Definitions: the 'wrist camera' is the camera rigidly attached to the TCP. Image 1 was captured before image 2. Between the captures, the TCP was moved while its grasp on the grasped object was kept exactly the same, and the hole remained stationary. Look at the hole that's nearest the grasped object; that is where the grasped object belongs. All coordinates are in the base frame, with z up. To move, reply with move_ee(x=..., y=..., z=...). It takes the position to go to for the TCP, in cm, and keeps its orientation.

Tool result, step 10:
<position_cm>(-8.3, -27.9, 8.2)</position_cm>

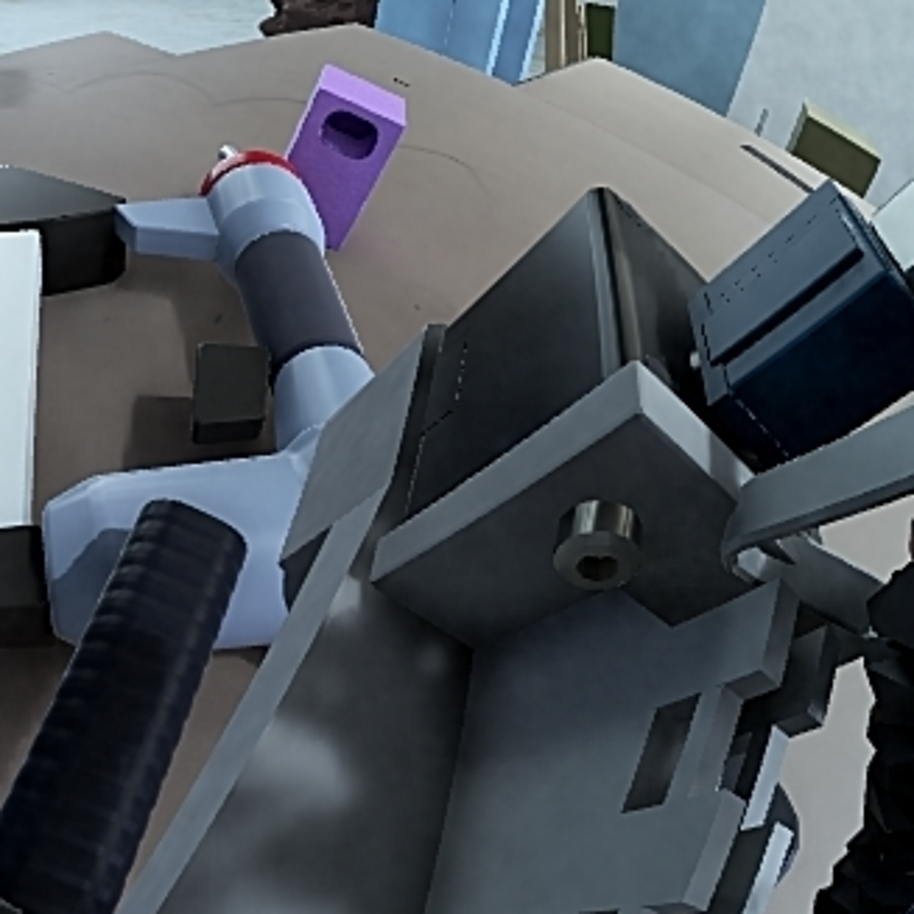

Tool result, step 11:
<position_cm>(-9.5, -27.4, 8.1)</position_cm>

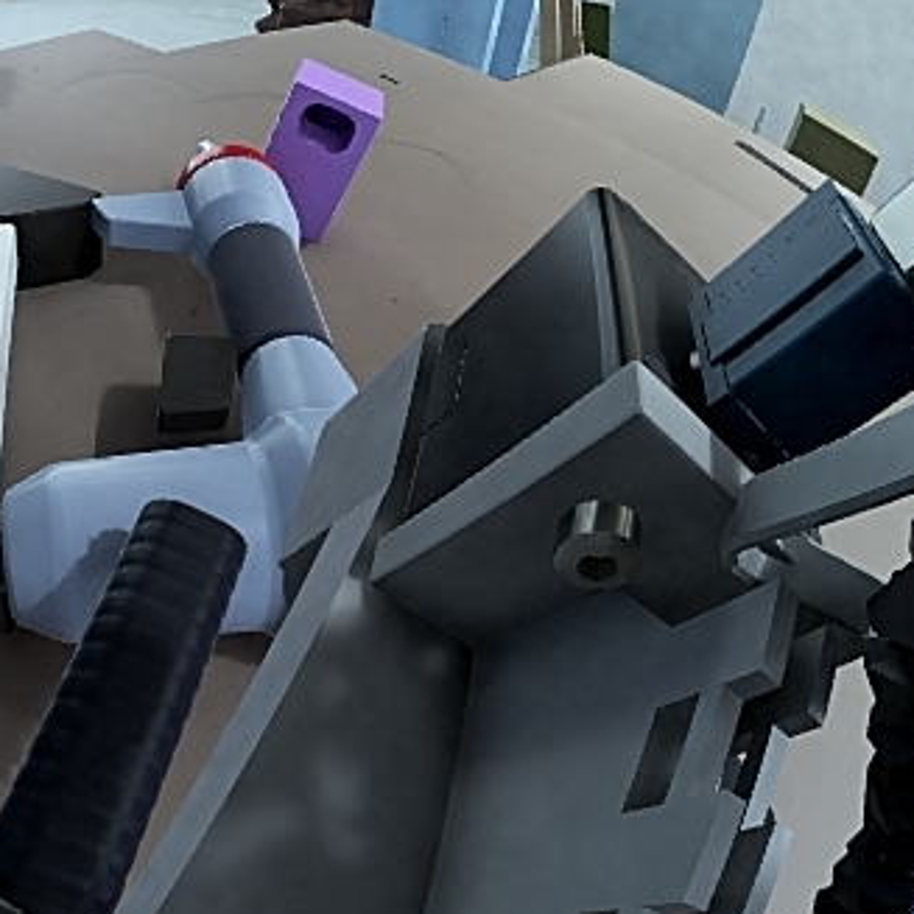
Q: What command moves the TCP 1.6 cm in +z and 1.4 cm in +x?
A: move_ee(x=-8.1, y=-27.4, z=9.7)
